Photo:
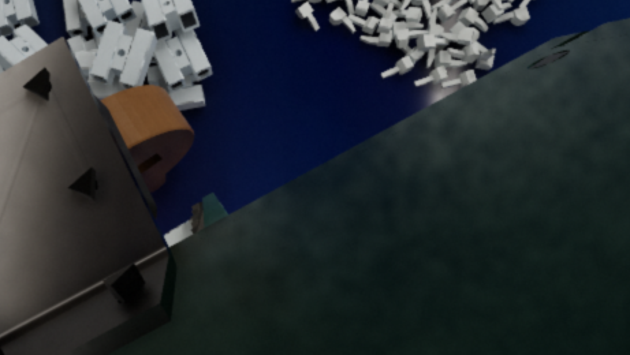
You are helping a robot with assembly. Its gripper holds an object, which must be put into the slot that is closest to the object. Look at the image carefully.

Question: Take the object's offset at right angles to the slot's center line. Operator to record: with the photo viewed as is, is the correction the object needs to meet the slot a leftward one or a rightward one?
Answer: Leftward
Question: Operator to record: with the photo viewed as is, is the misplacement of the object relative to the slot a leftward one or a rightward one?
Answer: Rightward
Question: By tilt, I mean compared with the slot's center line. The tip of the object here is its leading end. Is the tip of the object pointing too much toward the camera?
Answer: No
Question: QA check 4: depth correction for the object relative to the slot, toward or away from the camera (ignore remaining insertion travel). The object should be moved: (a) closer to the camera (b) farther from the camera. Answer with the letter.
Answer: a
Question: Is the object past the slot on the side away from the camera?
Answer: Yes
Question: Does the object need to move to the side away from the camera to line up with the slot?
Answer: No
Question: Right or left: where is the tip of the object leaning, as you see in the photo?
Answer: right
